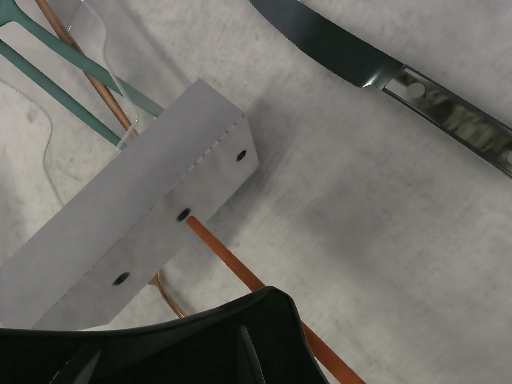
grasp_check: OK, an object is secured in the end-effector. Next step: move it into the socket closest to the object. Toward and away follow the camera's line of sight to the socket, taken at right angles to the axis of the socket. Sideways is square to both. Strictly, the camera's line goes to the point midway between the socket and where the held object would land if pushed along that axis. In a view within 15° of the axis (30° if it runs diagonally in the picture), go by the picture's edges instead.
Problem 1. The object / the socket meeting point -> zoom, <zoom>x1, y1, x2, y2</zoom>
<zoom>150, 170, 250, 270</zoom>
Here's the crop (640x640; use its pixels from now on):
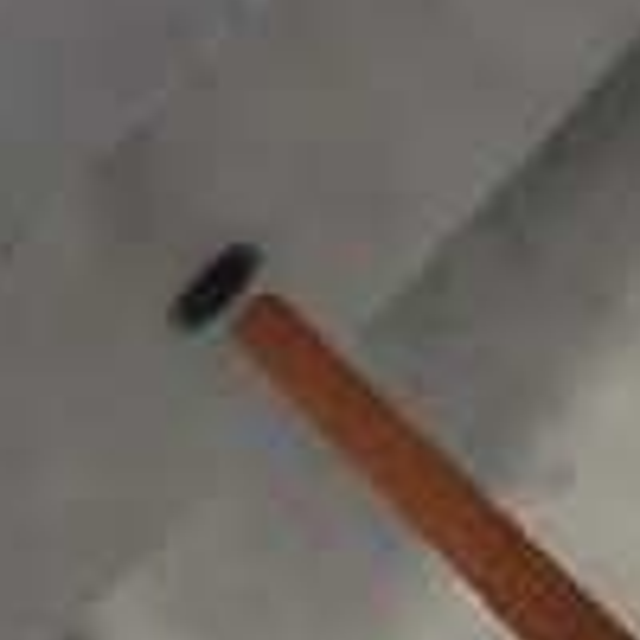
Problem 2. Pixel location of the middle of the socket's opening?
(215, 288)
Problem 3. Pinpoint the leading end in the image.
(251, 311)
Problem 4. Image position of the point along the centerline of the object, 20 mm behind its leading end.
(434, 495)
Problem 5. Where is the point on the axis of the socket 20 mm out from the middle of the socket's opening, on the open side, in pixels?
(395, 465)
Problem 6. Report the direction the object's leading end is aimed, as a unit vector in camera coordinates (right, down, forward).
[-0.72, -0.63, 0.29]
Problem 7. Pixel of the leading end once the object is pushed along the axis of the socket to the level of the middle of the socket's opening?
(212, 273)
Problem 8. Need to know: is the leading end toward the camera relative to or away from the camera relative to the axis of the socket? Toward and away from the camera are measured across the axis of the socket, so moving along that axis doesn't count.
Toward
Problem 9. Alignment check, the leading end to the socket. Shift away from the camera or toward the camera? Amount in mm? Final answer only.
2.6 mm away
